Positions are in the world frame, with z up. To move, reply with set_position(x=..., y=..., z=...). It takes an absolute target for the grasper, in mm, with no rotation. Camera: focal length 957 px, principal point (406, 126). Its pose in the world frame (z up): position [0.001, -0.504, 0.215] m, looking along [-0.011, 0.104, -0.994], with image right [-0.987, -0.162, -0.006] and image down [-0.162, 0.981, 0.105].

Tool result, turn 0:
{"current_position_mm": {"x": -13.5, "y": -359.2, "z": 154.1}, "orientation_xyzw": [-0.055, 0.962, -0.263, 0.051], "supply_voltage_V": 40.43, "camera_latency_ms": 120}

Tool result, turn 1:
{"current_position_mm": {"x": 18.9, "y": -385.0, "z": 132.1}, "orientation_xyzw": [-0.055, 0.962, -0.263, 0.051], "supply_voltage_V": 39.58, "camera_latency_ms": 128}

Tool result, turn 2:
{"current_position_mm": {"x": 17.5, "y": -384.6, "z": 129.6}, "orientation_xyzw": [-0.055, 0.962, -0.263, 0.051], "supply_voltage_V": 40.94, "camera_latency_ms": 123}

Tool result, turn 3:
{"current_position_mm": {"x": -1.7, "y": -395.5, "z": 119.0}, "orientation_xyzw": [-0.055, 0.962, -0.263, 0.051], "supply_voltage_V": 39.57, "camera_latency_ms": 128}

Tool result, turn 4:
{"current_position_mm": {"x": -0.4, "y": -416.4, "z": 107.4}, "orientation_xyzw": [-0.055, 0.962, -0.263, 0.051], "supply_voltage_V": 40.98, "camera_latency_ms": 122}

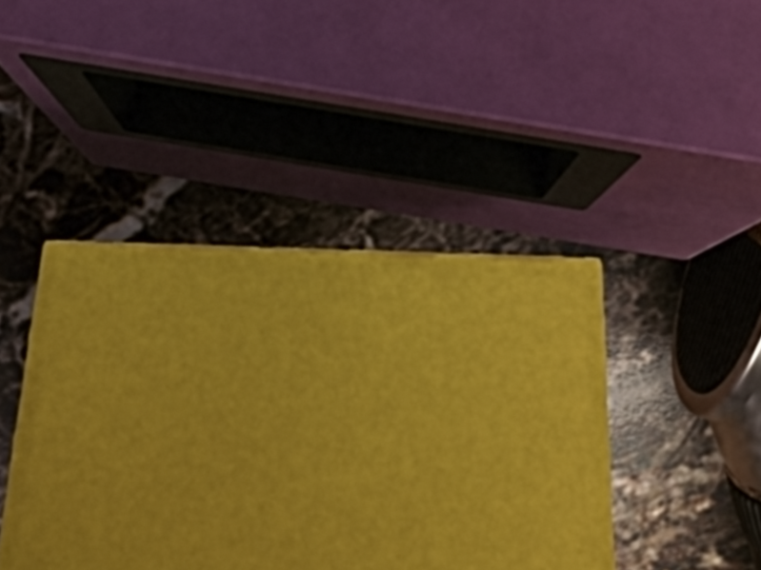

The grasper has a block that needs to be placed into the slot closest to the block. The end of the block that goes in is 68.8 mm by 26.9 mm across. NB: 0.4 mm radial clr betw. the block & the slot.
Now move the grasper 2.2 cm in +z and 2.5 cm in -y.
set_position(x=-0.4, y=-441.4, z=129.4)
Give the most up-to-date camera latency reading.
122 ms
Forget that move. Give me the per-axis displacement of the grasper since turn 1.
{"x": -19.3, "y": -31.4, "z": -24.7}
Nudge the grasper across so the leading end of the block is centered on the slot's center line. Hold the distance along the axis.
set_position(x=2.8, y=-412.6, z=99.1)
